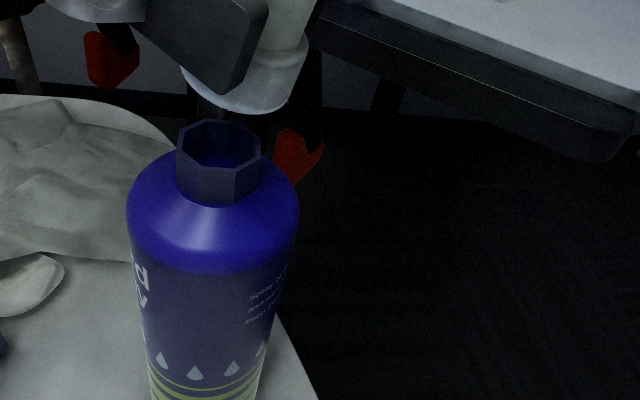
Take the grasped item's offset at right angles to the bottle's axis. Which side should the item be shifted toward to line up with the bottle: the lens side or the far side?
the lens side
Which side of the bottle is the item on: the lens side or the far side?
the far side
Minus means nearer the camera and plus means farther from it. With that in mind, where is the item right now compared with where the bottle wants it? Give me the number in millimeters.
+9.1 mm
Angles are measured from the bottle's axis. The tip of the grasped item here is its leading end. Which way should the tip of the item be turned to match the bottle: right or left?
Right
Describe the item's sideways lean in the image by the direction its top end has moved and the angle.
Right, 12°
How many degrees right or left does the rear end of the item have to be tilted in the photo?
12° left.
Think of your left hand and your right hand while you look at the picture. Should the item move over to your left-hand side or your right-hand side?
It should move over to the left-hand side.
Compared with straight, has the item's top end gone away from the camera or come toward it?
Toward
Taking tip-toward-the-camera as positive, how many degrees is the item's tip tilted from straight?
-8 degrees
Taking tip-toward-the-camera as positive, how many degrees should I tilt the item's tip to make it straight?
8 degrees
